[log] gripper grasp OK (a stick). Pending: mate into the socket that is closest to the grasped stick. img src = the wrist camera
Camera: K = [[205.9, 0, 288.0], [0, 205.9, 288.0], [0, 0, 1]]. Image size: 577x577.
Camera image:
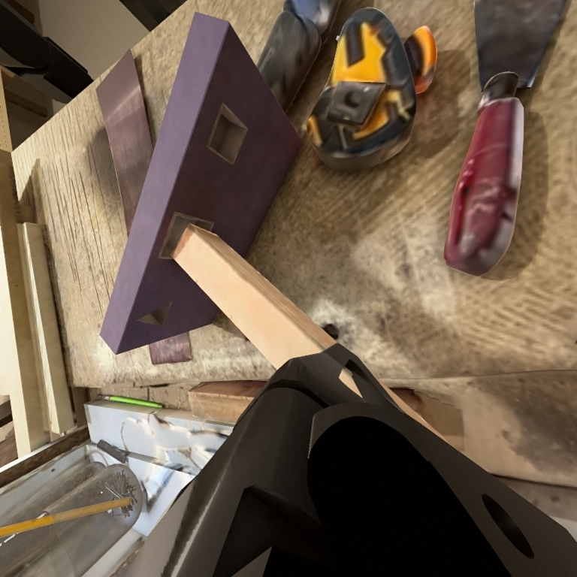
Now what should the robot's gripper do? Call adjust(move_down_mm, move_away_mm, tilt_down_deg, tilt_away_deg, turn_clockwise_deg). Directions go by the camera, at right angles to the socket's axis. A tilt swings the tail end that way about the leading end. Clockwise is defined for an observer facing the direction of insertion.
adjust(0.3, -2.9, -4, 2, -8)

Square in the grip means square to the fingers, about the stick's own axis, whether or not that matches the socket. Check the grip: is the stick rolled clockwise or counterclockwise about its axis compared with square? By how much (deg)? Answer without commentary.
Clockwise, 8°

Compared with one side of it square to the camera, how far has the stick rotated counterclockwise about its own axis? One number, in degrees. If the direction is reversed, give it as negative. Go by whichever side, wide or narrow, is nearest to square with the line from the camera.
21

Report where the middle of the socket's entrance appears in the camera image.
(188, 239)

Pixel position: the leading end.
(194, 244)

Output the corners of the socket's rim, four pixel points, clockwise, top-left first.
(175, 214), (212, 224), (197, 258), (160, 256)

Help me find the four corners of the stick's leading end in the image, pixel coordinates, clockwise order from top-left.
(189, 223), (216, 234), (199, 261), (170, 254)

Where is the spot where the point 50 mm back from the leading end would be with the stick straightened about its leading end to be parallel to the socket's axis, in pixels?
(242, 282)

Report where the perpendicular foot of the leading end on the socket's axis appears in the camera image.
(192, 242)

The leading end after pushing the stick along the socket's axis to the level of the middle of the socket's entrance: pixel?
(190, 240)
